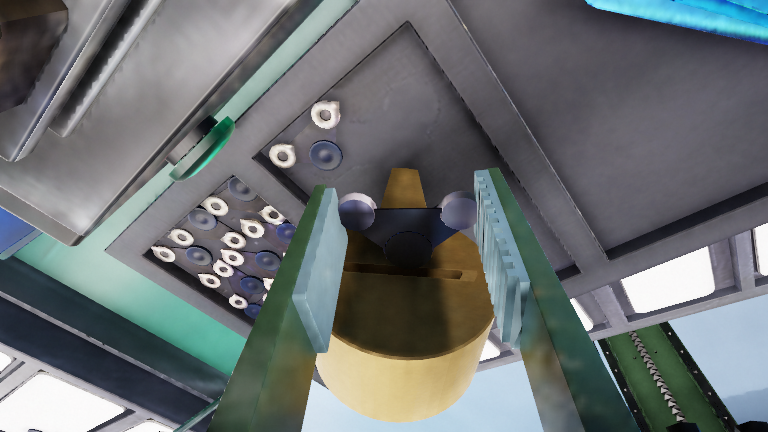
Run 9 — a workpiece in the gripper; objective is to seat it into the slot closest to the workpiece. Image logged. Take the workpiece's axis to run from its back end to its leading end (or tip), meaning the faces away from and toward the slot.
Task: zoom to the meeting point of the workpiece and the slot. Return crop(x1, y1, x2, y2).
crop(270, 90, 530, 350)
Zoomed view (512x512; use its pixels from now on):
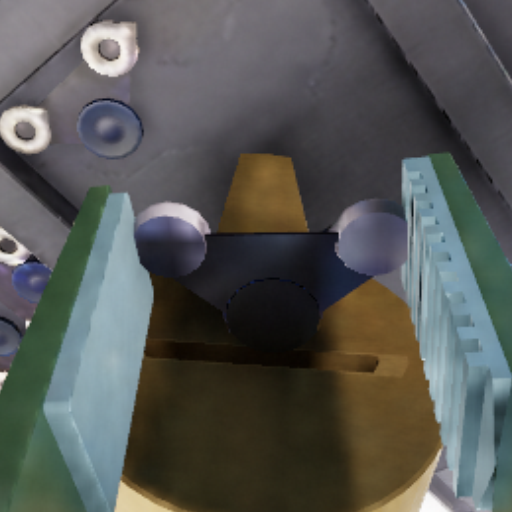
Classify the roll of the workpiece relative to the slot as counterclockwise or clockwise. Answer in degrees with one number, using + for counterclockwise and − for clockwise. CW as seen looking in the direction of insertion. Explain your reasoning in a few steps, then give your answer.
Across its leading end, its midline runs from (249, 351) to (297, 351)
Matched to the slot, that would run from (249, 351) to (297, 351)
So it's rolled about 0°
=> 0
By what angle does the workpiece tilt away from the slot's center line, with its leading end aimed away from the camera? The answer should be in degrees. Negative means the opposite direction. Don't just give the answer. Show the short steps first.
If it were straight, the workpiece would be seen about 45° from end-on
It's seen about 49° from end-on
Its back end leans 49 - 45 = 4° away from the camera, so its leading end points toward the camera
=> -4
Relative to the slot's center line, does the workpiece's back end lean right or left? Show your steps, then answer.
Leading end at (273, 351)
30 mm back along its center line: (271, 209)
If it were straight, that would be at (287, 217)
The difference has a component of 17.2 px left
At about 6.25 px/mm, that's 17.2 / 6.25 = 2.8 mm
Its back end leans asin(2.8 / 30) = 5° that way, so its leading end points right
=> left
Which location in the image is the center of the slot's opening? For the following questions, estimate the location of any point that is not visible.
(259, 356)
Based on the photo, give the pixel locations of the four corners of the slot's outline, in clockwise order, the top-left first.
(142, 339), (377, 355), (380, 373), (138, 356)
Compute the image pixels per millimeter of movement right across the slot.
5.4
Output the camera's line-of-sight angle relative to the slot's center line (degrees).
45
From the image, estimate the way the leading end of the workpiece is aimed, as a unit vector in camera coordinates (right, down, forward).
[0.05, 0.85, 0.53]
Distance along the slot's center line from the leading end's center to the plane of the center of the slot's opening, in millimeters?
1.3 mm
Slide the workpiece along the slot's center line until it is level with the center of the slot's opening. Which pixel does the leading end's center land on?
(272, 356)
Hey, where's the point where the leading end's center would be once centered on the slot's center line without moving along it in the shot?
(260, 351)
